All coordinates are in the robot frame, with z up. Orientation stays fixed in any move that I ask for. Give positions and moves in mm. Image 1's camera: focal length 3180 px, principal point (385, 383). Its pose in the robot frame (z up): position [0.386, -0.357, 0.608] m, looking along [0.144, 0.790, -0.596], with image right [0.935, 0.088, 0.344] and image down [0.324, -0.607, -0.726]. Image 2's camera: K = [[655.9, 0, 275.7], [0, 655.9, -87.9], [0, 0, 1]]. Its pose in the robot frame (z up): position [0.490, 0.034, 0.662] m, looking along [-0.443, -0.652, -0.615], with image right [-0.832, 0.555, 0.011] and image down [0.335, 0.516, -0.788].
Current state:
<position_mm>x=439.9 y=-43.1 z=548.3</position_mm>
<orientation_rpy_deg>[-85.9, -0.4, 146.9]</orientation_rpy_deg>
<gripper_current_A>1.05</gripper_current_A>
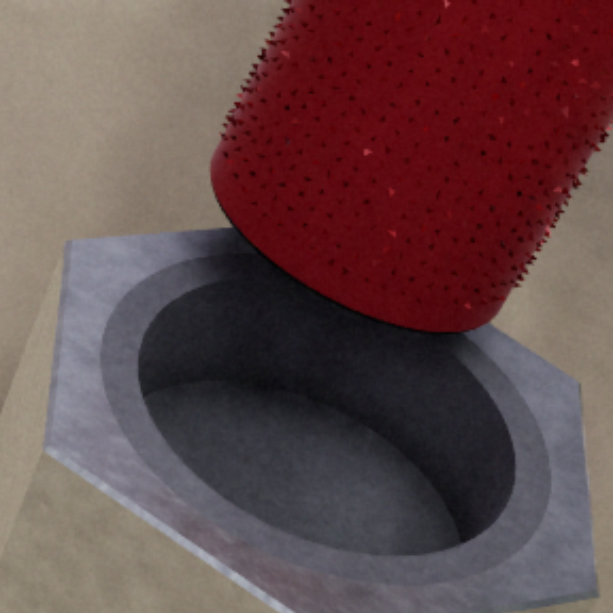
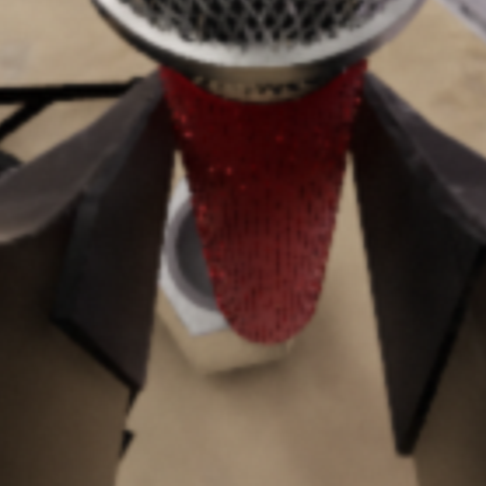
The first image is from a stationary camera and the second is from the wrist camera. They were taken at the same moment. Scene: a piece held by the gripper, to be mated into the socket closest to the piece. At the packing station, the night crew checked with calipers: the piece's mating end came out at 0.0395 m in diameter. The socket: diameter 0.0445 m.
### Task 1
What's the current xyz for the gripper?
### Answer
x=439.9 y=-43.1 z=548.3

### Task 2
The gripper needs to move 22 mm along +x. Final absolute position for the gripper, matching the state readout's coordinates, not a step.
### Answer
x=461.9 y=-43.1 z=548.3
